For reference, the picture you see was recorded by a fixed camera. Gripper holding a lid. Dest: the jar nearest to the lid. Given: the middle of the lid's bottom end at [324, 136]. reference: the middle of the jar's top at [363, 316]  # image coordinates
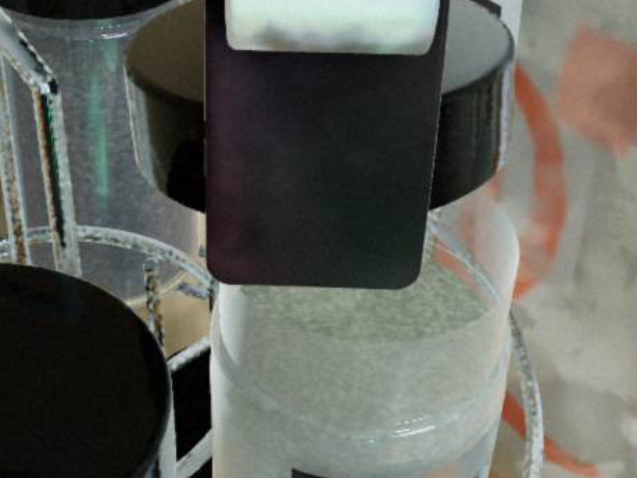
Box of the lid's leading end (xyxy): [136, 65, 510, 230]
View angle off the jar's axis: 46.4°
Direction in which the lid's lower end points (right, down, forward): [0.01, 0.86, 0.51]
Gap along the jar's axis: 30.2 mm
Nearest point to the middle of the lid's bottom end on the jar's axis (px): [381, 137]
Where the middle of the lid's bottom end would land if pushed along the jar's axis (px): [314, 316]
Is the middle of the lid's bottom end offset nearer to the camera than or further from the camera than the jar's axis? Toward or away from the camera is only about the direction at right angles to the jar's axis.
Nearer
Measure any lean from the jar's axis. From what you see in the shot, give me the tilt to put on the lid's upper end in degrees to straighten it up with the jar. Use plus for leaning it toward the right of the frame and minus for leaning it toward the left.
5.6°
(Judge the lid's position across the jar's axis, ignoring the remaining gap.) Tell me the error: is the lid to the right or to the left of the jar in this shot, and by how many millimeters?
To the left, 6.8 millimeters
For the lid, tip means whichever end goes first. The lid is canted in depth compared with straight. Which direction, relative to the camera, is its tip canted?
Toward the camera
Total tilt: 10.4°
